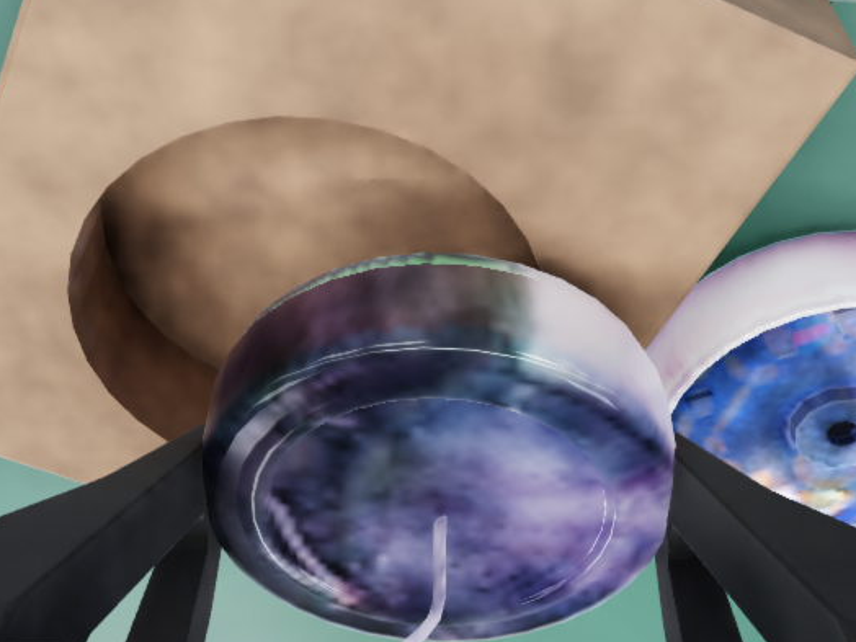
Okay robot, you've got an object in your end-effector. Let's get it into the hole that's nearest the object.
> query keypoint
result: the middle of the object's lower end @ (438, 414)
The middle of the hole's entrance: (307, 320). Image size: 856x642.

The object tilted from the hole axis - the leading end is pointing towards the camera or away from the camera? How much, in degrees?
towards, 3.4°
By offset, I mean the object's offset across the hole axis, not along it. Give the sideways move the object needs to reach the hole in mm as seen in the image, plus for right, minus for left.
-20 mm
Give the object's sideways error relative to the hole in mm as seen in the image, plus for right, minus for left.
+20 mm
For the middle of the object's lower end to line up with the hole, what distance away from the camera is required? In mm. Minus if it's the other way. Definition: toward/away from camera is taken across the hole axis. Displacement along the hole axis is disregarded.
-11
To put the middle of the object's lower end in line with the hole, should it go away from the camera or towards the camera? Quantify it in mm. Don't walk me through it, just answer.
towards, 11 mm
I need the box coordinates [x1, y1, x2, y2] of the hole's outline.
[69, 116, 545, 484]
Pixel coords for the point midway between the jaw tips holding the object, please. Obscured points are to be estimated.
(437, 466)
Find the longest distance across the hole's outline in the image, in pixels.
480 px
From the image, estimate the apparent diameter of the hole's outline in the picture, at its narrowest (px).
362 px
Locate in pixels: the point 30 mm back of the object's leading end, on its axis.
(434, 599)
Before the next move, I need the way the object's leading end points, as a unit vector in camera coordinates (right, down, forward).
[0.03, -0.61, 0.79]
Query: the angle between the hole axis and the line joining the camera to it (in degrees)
41.3°
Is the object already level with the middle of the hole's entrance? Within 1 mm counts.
no
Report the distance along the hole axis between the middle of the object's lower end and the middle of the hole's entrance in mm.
5 mm
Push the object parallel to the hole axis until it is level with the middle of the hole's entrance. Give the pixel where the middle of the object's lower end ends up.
(439, 388)
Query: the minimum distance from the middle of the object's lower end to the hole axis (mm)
23 mm
